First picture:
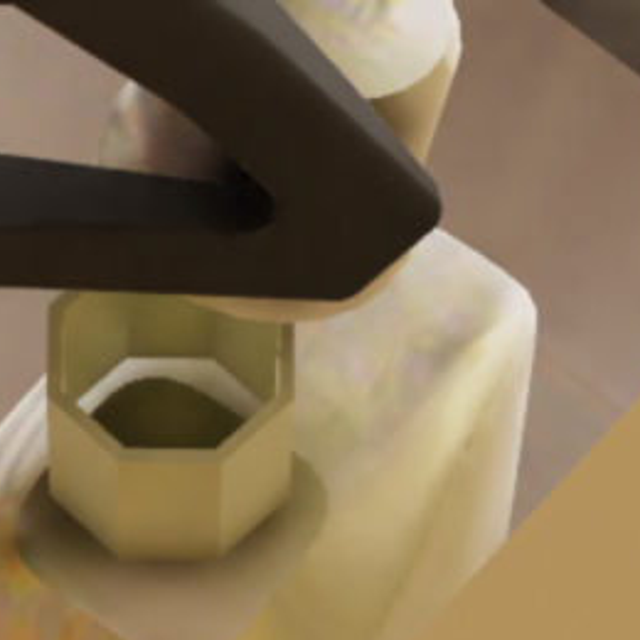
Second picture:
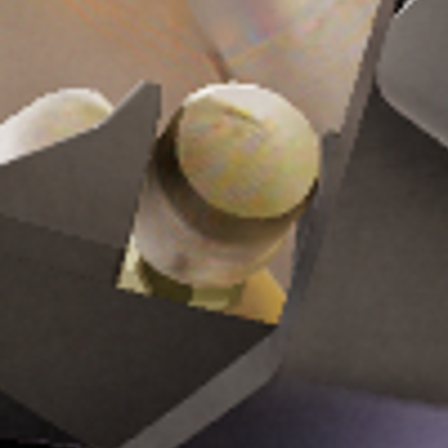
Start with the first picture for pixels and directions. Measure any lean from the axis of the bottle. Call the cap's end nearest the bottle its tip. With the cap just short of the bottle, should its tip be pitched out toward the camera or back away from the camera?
Back away from the camera
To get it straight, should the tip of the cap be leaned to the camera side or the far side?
Lean it 13° to the far side.
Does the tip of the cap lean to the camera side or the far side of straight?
It leans to the camera side, by 13°.
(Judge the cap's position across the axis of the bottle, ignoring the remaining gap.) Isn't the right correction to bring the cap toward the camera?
Yes
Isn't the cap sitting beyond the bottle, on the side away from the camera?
Yes
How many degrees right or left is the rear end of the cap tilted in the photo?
11° right.
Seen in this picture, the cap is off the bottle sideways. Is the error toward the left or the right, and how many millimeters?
Toward the right, 7.3 mm
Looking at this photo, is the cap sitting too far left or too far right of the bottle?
It's sitting too far right.
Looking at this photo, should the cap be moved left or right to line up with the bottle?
It should be moved left.
